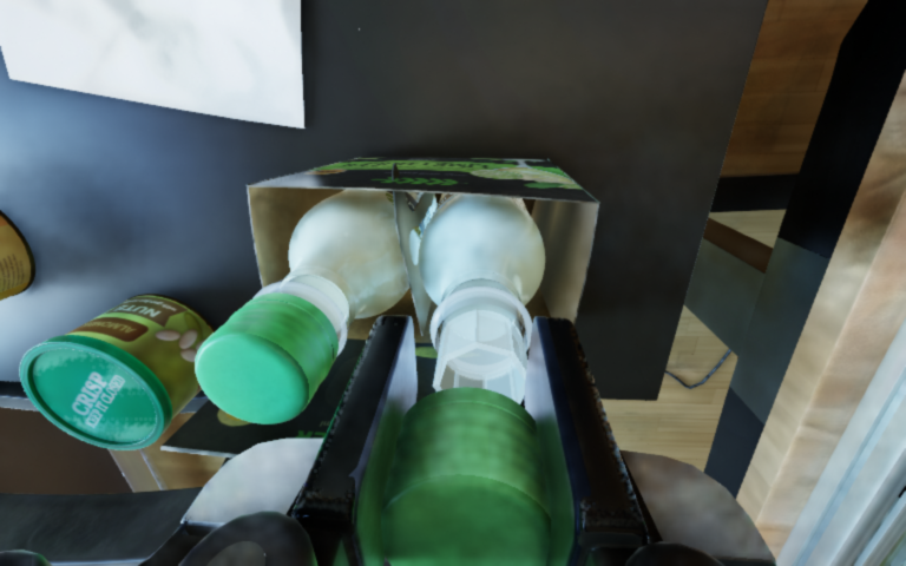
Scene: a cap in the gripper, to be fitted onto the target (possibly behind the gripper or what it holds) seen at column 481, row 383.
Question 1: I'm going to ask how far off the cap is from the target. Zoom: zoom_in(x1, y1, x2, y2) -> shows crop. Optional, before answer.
zoom_in(270, 176, 660, 566)
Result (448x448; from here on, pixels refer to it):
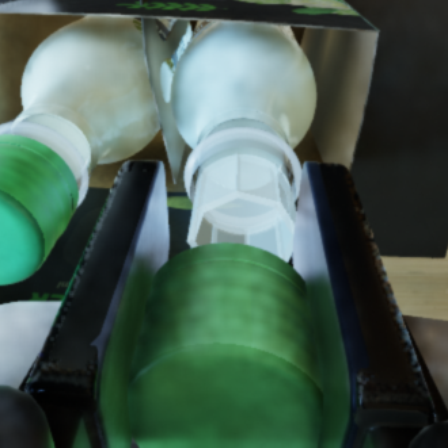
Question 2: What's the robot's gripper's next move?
Tilt the cap's back end 3 deg further from the camera, pivoting on its leading end. Move the cap 0.0022 m to the right and 0.0017 m nearer to the camera. Then push it straight on.
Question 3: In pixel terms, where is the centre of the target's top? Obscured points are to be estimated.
(242, 238)
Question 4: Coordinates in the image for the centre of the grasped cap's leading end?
(228, 310)
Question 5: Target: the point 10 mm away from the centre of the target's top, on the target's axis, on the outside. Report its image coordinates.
(243, 279)
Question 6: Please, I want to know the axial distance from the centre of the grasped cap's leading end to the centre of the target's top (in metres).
0.0147
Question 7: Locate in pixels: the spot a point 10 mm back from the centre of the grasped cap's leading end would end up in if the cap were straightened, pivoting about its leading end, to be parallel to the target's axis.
(226, 371)
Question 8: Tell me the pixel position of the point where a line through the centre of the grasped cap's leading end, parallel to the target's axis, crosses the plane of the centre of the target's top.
(230, 245)
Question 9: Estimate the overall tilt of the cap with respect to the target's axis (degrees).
3
